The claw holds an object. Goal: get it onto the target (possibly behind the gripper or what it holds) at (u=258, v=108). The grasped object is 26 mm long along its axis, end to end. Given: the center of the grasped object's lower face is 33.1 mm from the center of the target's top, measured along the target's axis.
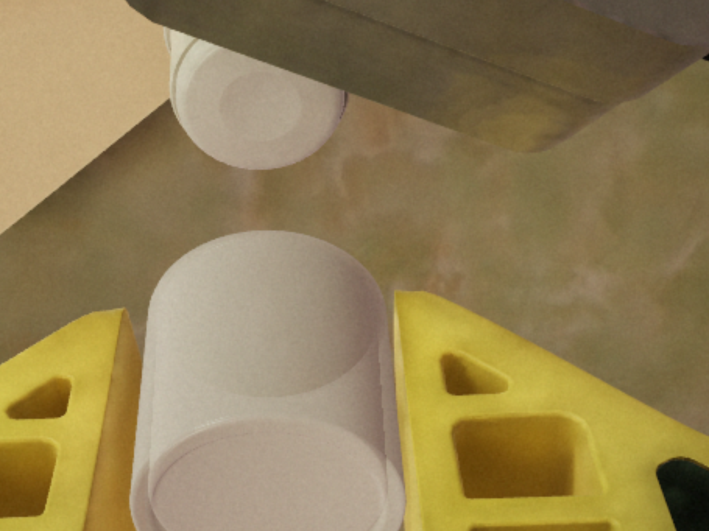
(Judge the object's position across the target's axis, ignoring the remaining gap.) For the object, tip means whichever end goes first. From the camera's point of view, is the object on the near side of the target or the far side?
The far side.
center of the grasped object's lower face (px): (267, 320)
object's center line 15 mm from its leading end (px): (267, 423)
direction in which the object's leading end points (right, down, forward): [0.01, -0.69, 0.72]
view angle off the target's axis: 34°
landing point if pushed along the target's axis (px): (268, 140)
